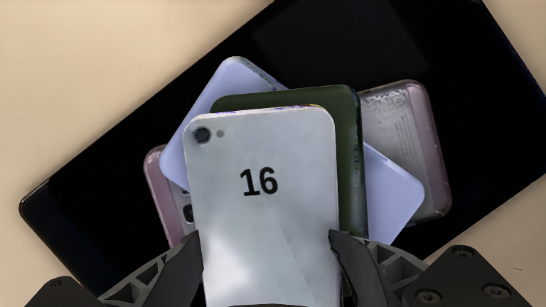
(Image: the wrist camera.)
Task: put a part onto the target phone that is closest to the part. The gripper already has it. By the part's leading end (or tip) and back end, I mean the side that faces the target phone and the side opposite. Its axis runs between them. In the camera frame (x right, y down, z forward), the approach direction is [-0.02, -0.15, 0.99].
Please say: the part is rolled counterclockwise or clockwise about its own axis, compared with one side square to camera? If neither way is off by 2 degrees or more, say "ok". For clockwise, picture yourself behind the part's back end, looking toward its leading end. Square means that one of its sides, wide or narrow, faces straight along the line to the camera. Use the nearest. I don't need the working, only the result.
counterclockwise
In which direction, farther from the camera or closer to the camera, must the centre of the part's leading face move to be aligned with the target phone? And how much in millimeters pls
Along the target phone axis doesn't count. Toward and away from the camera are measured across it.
closer, 13 mm
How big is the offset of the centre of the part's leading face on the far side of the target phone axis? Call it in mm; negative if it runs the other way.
+13
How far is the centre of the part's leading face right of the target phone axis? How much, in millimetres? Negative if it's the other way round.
-12
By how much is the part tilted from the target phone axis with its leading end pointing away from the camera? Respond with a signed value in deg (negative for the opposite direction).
-7
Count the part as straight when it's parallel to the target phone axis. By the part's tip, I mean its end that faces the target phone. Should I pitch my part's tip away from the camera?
Yes.
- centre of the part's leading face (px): (269, 237)
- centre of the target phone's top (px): (293, 200)
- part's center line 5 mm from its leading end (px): (269, 242)
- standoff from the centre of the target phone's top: 7 mm
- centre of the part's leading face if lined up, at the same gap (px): (294, 204)
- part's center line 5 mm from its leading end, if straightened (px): (269, 241)
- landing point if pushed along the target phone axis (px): (268, 231)
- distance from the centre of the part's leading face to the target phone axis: 18 mm
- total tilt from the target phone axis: 7 degrees
